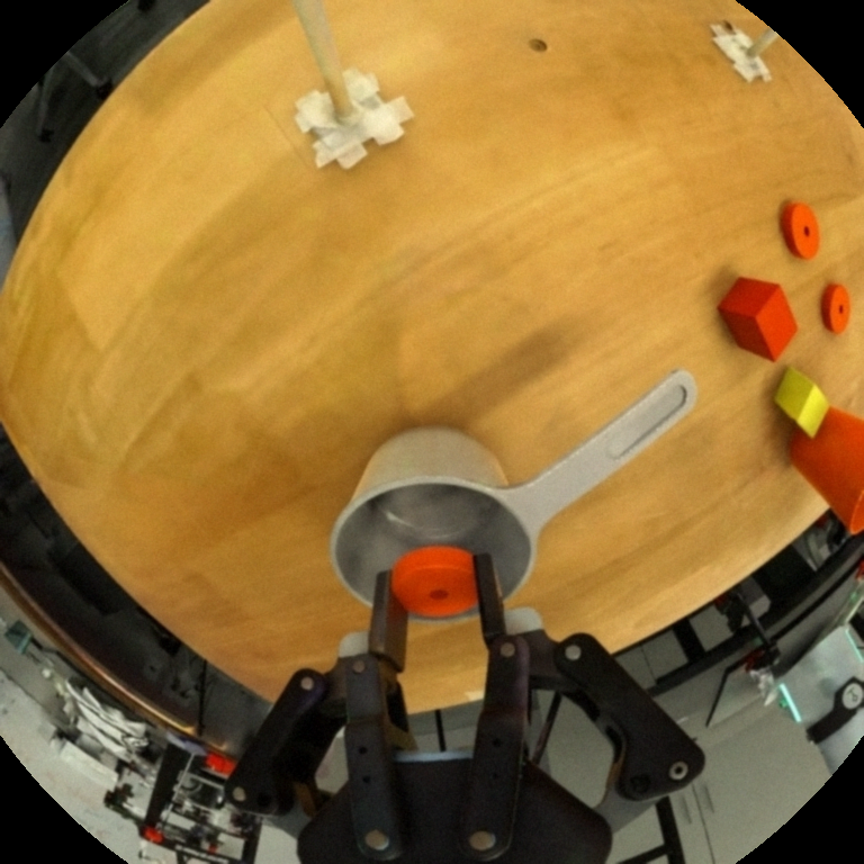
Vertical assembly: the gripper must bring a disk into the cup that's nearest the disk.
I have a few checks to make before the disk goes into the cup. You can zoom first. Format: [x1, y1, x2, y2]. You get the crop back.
[260, 380, 580, 700]
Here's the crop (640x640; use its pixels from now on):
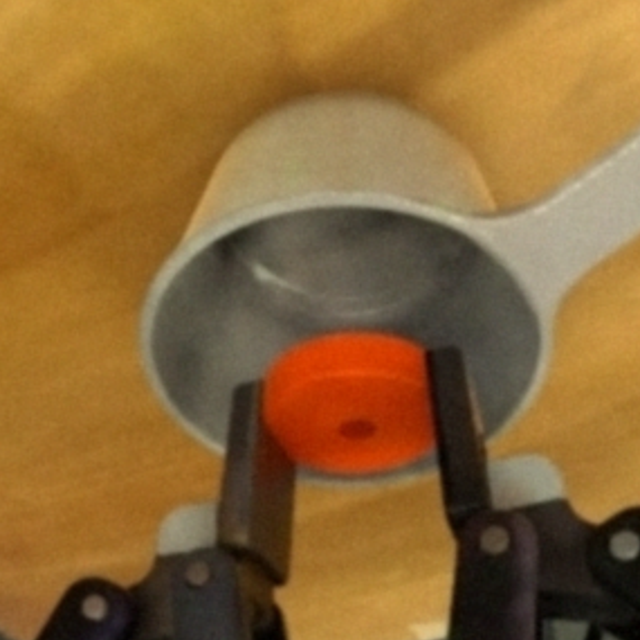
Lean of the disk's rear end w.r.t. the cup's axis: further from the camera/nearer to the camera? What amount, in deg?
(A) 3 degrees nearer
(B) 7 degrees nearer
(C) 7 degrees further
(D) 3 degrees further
C
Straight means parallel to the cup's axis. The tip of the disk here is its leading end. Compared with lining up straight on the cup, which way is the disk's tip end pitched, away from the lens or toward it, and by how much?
Toward the lens, 7°
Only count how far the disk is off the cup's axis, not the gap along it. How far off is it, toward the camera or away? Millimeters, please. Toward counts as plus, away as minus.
-1.1 mm
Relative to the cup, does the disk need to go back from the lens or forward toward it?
Forward toward the lens, 1.1 mm.
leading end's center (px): (354, 388)
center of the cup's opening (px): (345, 370)
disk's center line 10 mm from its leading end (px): (356, 429)
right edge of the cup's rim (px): (538, 364)
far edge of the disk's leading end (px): (353, 435)
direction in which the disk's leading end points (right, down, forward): [-0.02, -0.53, 0.85]
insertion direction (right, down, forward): [0.01, -0.42, 0.91]
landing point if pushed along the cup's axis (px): (354, 373)
